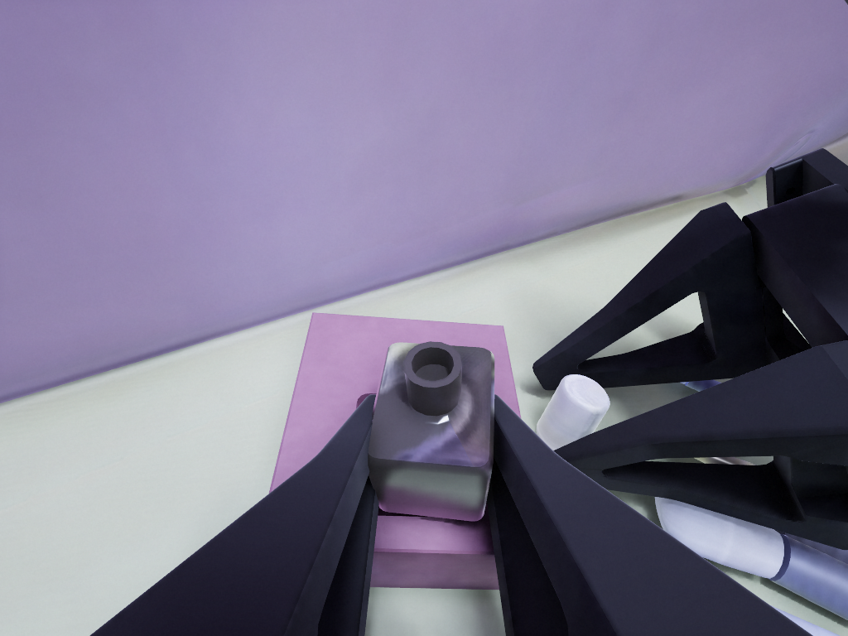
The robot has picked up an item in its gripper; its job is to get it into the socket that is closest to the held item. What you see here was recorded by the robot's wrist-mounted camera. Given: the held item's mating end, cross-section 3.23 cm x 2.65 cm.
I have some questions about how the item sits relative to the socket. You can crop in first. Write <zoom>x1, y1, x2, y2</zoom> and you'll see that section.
<zoom>320, 270, 620, 570</zoom>
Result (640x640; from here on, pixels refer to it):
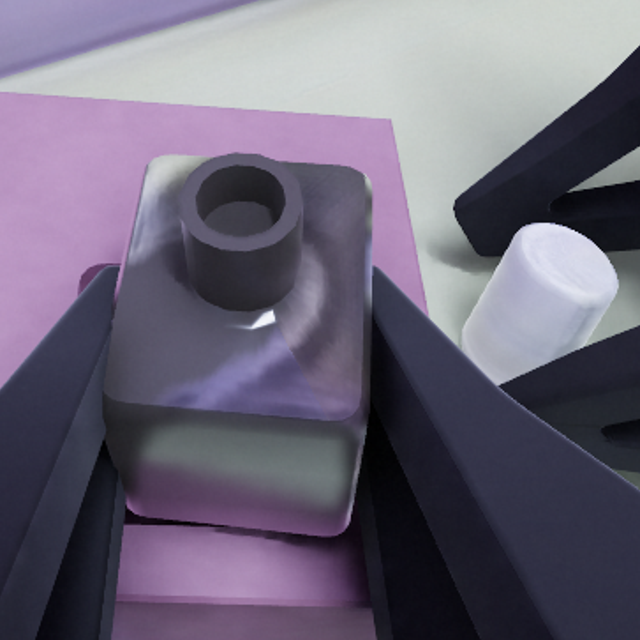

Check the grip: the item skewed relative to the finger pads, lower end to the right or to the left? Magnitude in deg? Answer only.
0 degrees

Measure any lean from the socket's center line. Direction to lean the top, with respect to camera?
Away from the camera.

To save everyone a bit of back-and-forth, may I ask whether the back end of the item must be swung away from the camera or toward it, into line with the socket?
Away

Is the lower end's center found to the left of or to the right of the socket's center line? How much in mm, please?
8.0 mm right

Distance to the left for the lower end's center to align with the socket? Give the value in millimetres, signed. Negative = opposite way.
8.0

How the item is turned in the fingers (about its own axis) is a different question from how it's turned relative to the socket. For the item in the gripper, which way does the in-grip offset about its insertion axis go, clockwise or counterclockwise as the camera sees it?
clockwise

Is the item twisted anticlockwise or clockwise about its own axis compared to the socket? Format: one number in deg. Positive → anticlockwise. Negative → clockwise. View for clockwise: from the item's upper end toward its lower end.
-7

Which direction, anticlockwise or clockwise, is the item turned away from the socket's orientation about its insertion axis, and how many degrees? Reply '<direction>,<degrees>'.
clockwise,7

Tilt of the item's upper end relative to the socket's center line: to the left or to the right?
left

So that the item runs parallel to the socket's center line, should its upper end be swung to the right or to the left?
right

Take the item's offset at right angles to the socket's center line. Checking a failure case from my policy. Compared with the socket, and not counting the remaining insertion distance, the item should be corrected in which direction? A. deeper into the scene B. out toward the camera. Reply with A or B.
A

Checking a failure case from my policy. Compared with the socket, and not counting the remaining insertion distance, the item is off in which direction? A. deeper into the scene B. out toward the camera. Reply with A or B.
B

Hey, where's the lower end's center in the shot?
(248, 400)

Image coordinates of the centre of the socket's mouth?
(187, 383)

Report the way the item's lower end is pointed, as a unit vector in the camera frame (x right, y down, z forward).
[0.00, 0.68, 0.73]

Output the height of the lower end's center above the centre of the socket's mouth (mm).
3.1

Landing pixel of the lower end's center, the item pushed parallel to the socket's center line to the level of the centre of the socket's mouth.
(245, 412)

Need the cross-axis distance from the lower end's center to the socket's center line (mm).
8.3

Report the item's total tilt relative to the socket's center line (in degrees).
7
